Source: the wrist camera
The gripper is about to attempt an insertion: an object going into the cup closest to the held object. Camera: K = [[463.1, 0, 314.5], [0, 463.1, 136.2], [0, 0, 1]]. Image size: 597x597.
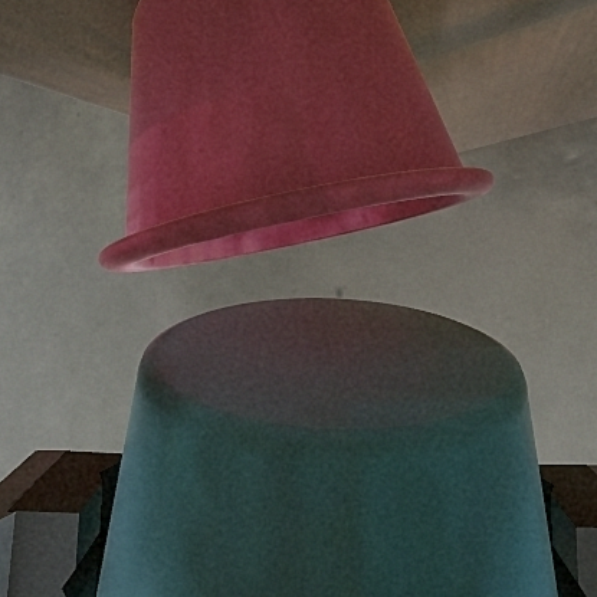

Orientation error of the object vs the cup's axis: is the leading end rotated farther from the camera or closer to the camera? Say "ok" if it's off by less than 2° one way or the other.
closer
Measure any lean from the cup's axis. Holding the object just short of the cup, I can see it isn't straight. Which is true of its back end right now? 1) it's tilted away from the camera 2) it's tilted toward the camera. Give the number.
1
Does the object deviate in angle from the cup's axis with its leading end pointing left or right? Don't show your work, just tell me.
right
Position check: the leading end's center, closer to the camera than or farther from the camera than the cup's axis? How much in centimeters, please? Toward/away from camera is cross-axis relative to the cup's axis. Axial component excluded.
Can't tell exactly from this view: probably between 1.70 cm closer and 0.20 cm farther. I'd look again from closer, or from another side.
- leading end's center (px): (329, 340)
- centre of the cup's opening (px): (304, 234)
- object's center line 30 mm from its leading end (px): (325, 544)
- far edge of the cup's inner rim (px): (306, 242)
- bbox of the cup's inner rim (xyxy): [135, 195, 463, 268]
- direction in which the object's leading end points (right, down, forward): [0.02, -1.00, 0.10]
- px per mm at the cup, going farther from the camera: 0.3
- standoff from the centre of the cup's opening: 1.75 cm
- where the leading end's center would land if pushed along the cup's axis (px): (307, 230)
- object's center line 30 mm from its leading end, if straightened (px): (375, 564)
